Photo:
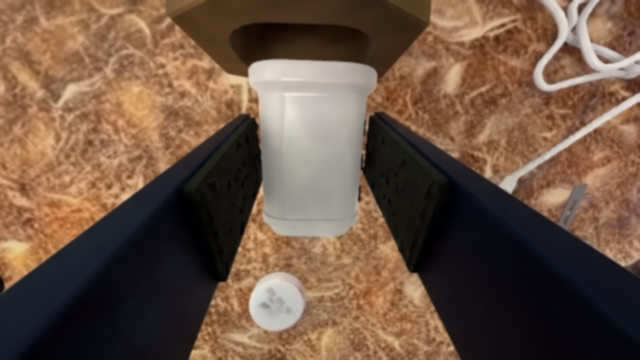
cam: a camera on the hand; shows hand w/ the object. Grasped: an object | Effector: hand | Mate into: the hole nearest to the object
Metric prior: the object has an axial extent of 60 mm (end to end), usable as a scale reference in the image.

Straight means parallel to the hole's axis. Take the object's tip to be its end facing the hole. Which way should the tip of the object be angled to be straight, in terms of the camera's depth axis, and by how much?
Away from the camera, 8°
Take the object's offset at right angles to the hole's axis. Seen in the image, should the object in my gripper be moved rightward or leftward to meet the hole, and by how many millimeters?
Leftward, 3 mm
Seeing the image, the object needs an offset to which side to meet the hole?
The left
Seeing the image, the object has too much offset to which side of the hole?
The right
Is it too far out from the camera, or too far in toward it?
Too far out from the camera, 2 mm.
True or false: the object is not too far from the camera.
False
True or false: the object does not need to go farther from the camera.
True
